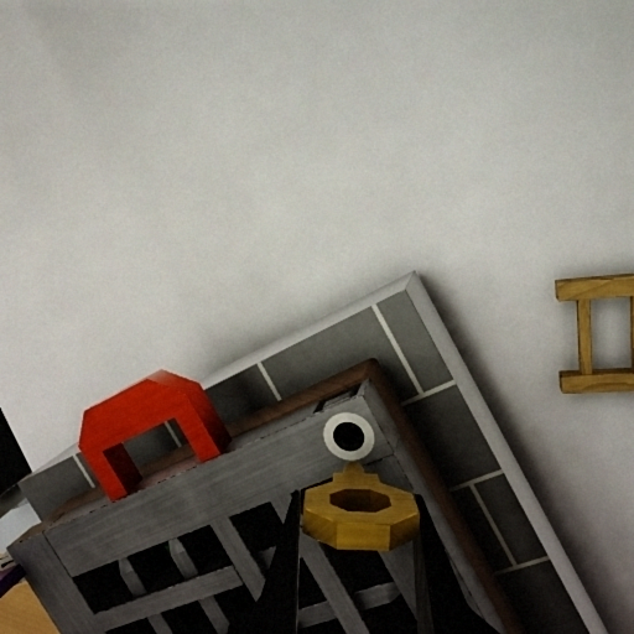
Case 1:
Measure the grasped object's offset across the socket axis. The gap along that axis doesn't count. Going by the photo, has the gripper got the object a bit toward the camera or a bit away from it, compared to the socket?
A bit away from the camera, 6.9 mm.
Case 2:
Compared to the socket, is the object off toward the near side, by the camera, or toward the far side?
Toward the far side, 6.9 mm.
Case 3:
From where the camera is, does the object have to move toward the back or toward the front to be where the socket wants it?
front
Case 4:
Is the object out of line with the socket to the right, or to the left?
right
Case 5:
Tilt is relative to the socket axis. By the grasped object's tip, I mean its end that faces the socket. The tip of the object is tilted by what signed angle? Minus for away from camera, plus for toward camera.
-15°
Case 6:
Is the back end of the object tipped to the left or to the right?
right
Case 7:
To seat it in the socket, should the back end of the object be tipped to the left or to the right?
left
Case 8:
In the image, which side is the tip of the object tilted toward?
Left
